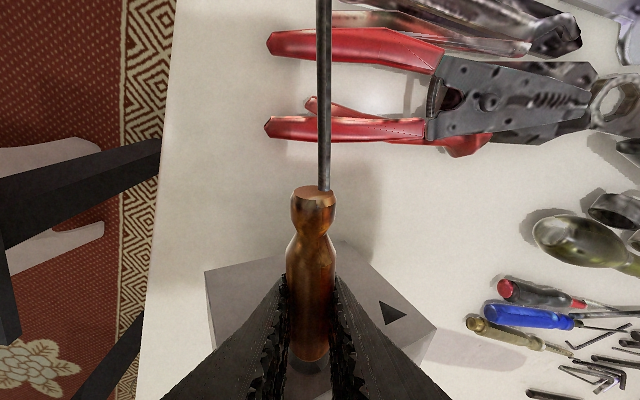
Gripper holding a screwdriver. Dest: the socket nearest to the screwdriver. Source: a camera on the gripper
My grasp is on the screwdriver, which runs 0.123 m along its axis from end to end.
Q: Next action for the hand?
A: Tilt the screwdriver's tail end 5 degrees right, pivoting on its leading end. Then push it straight in.
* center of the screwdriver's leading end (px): [309, 344]
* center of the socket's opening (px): [307, 350]
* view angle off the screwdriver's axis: 35 degrees
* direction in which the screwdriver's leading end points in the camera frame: [-0.03, 0.92, 0.40]
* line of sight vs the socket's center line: 34 degrees
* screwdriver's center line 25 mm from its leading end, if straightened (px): [316, 298]
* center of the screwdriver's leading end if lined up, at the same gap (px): [308, 343]
